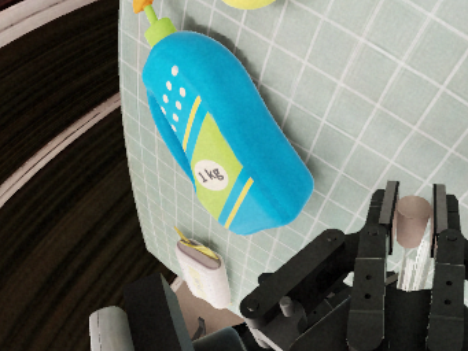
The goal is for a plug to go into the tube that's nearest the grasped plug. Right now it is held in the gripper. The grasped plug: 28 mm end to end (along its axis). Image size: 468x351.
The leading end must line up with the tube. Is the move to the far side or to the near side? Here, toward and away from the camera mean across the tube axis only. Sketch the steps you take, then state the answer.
Leading end at (408, 239), tube at (418, 249)
Gap along the axis ≈ 4.5 mm
Pushed straight in, it lands at (408, 244)
Its miss has a component of 3.5 px to the far side
Scale that way ≈ 1.28 px/mm
Offset = 3.5 / 1.28 = 2.7 mm
Answer: Near side

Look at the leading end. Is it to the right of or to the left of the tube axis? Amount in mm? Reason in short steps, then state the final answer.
Leading end at (408, 239), tube at (418, 249)
Gap along the axis ≈ 4.5 mm
Pushed straight in, it lands at (408, 244)
Its miss has a component of 11.6 px left
Scale that way ≈ 1.65 px/mm
Offset = 11.6 / 1.65 = 7.0 mm
Answer: 7.0 mm left

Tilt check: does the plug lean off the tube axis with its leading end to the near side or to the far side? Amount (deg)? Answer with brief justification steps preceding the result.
Leading end at (408, 239)
20 mm back along its center line: (412, 216)
If it were straight, that would be at (412, 217)
The difference has a component of 1.2 px to the far side
At about 1.29 px/mm, that's 1.2 / 1.29 = 0.9 mm
Its rear end leans asin(0.9 / 20) = 3° that way, so its leading end points to the near side
Answer: 3° to the near side
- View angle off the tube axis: 38°
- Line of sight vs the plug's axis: 42°
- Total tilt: 3°
